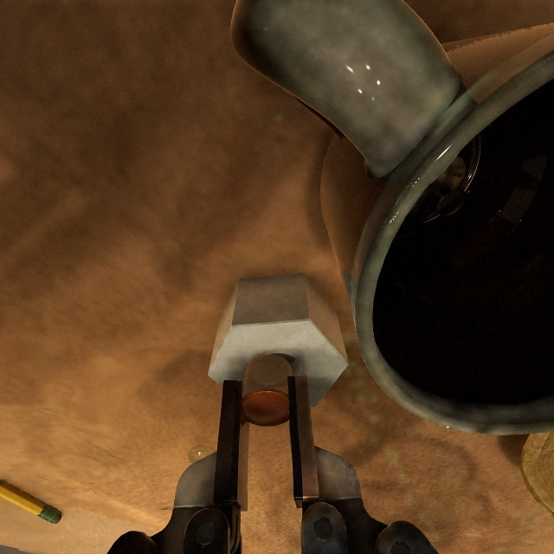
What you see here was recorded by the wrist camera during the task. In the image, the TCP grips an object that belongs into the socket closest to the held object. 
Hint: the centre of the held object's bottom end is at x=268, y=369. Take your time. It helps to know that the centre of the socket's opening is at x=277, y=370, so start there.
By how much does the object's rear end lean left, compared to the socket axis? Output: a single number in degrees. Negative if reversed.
1

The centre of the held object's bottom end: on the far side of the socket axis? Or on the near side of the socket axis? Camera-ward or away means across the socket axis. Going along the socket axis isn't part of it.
Near side

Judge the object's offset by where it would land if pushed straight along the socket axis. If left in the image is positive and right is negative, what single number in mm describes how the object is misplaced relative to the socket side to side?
+3.6 mm

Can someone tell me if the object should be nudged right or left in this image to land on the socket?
It should be nudged right.
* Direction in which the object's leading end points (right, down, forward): [0.00, -0.54, 0.84]
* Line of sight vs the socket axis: 48°
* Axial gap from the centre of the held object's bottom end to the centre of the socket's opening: 1.6 mm
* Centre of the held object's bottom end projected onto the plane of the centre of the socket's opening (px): x=268, y=366
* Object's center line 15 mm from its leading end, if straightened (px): x=268, y=400
